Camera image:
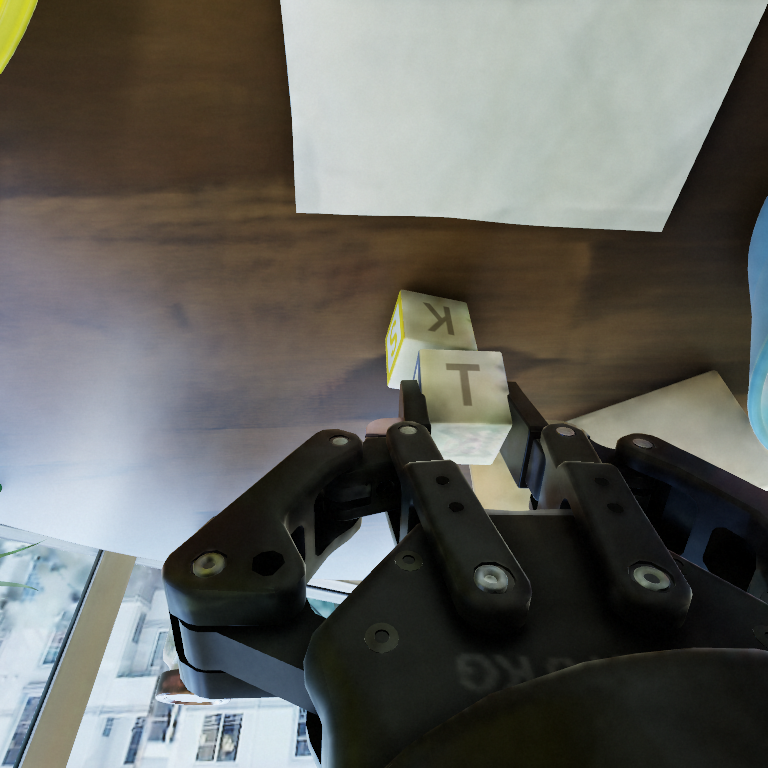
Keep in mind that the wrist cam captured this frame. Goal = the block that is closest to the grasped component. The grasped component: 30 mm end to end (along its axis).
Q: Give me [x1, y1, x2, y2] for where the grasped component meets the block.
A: [350, 260, 560, 470]
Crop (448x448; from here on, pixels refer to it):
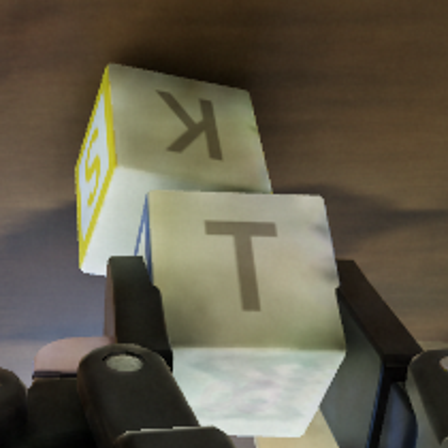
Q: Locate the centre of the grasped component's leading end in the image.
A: [218, 243]
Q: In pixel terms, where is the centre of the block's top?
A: [172, 235]
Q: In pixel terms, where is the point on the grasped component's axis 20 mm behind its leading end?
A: [229, 340]
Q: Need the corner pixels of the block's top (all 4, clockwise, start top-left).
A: [115, 165], [276, 191], [222, 296], [77, 276]
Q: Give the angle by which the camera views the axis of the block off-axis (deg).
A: 47
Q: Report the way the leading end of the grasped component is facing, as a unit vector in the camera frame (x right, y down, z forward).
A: [-0.01, -0.81, 0.58]
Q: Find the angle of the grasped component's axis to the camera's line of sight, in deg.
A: 54
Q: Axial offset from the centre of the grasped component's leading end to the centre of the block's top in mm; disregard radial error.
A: 5.2 mm
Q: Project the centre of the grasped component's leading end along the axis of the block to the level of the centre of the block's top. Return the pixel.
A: [215, 222]
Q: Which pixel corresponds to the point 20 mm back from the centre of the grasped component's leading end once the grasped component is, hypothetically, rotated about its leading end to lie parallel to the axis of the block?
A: [231, 332]
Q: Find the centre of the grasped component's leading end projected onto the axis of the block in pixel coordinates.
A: [174, 256]
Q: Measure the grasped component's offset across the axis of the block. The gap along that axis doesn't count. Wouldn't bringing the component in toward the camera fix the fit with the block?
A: No
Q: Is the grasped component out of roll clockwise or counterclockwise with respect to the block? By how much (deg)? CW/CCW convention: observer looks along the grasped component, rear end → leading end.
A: 9° counterclockwise
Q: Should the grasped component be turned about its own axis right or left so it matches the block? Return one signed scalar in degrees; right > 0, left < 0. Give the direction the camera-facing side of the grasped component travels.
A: +9
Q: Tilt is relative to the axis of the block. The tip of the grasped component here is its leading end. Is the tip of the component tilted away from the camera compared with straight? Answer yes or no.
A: no
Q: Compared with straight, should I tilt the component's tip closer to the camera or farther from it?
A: Farther from the camera.
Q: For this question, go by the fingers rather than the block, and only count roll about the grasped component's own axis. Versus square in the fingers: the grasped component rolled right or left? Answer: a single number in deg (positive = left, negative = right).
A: -1
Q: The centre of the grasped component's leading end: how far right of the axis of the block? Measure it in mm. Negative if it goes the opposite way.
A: +8.0
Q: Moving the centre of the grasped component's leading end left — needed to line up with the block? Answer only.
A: Yes
